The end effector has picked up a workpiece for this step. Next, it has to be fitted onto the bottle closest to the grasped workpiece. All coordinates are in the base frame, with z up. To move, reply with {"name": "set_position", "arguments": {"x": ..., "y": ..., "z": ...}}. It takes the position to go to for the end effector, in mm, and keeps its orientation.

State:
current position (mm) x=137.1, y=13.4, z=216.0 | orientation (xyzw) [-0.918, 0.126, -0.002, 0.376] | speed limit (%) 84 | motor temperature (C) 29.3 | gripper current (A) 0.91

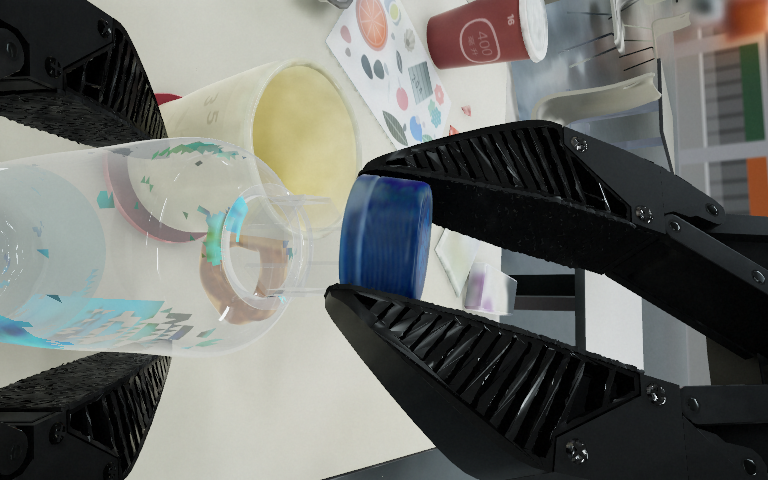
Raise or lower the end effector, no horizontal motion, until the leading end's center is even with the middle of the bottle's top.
{"name": "set_position", "arguments": {"x": 137.1, "y": 13.4, "z": 208.2}}
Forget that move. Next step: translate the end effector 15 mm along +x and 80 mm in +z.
{"name": "set_position", "arguments": {"x": 152.1, "y": 13.4, "z": 296.0}}
